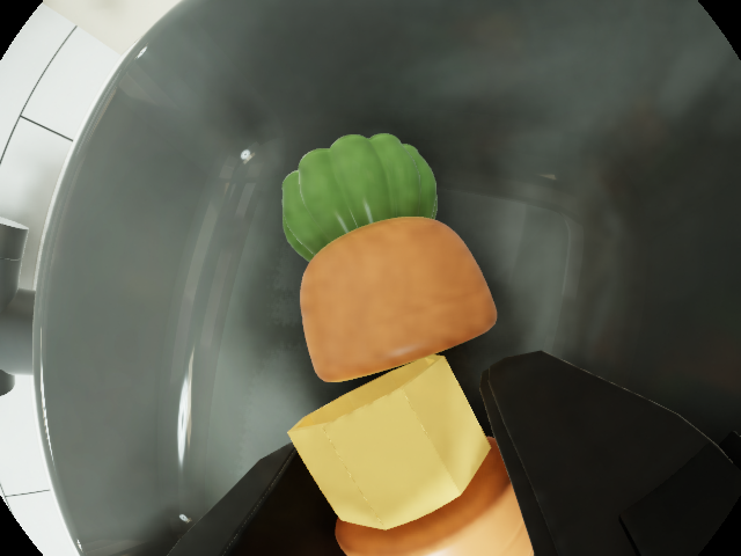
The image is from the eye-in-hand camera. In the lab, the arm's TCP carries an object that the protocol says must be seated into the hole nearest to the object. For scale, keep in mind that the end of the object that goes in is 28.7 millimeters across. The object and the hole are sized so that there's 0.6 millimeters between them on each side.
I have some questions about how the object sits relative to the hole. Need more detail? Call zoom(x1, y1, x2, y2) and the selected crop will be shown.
zoom(190, 136, 610, 556)
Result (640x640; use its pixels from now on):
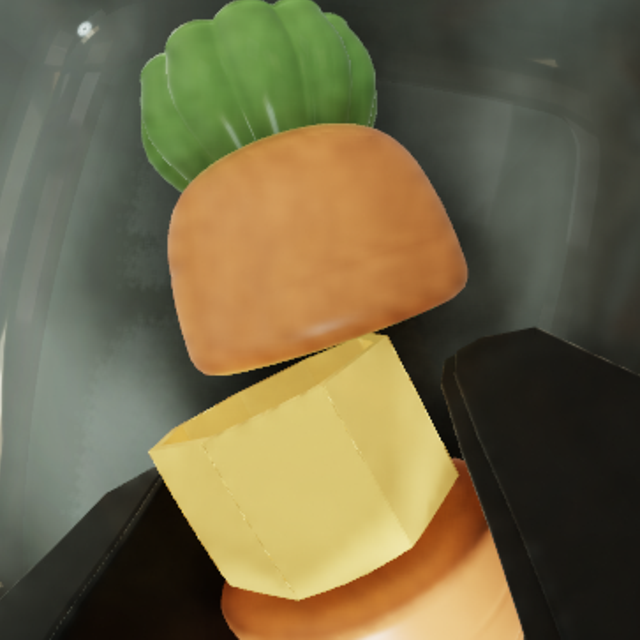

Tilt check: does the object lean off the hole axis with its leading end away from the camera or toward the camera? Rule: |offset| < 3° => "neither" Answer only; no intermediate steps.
neither

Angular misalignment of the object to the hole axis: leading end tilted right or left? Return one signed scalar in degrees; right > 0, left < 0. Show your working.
Leading end at [267, 390]
30 mm back along its center line: [377, 578]
If it were straight, that would be at [340, 597]
The difference has a component of 40.9 px right
At about 7.93 px/mm, that's 40.9 / 7.93 = 5.2 mm
Its back end leans asin(5.2 / 30) = 10° that way, so its leading end points left
=> -10

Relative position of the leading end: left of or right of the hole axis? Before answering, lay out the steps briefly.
Leading end at [267, 390], hole at [336, 337]
Gap along the axis ≈ 3.3 mm
Pushed straight in, it lands at [258, 363]
Its miss has a component of 82.5 px left
Scale that way ≈ 8.29 px/mm
Offset = 82.5 / 8.29 = 10.0 mm
=> Left
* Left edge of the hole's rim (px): [221, 373]
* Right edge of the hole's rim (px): [445, 296]
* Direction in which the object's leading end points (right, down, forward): [-0.46, -0.86, 0.22]
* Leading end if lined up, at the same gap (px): [344, 361]
